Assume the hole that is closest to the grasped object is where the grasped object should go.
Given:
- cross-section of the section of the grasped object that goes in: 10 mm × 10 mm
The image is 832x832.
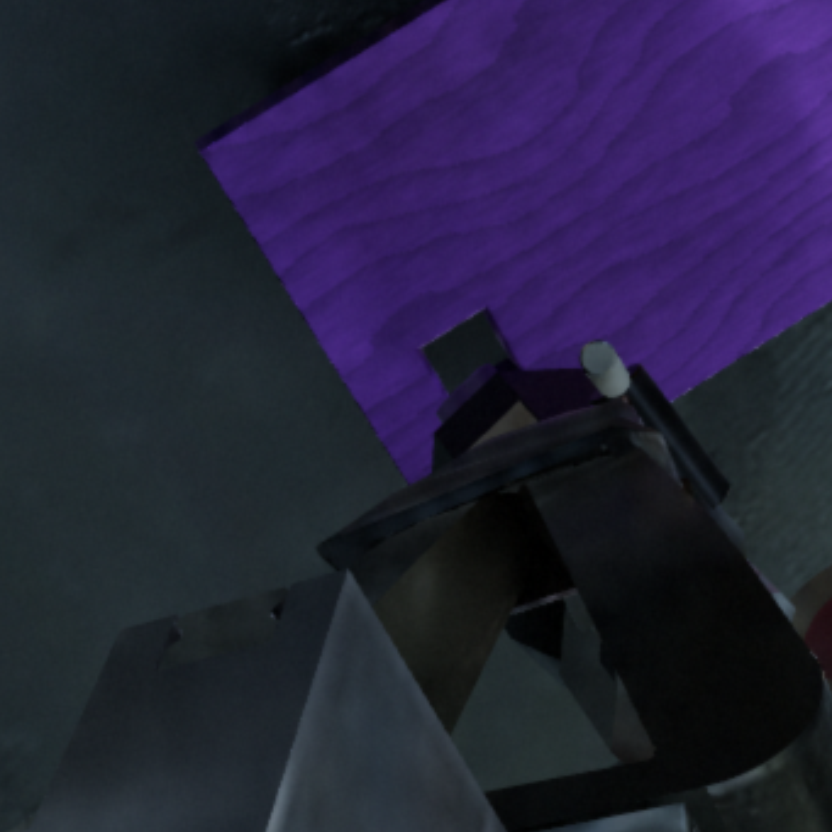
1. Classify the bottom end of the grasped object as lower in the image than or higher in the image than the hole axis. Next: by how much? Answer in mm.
higher, 2 mm
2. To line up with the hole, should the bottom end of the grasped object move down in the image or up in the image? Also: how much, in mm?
down, 2 mm
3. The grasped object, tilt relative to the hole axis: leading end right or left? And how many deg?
0°
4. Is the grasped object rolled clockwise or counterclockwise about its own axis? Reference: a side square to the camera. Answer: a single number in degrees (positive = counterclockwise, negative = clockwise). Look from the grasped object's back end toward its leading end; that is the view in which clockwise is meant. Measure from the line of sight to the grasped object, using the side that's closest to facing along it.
5
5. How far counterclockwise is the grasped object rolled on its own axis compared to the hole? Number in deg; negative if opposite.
13
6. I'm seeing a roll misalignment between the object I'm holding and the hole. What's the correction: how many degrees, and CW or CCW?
13° CW
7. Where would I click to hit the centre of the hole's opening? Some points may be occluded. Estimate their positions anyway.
x=471, y=359
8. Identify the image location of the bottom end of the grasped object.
x=476, y=400
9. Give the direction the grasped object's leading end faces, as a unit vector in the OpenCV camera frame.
[-0.27, -0.35, 0.90]
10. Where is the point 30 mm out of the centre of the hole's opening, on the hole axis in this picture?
x=532, y=431
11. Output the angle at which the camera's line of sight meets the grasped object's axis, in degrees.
26°
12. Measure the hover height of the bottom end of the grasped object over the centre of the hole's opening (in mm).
21 mm
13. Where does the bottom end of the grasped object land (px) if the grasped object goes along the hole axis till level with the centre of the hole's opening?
x=437, y=352
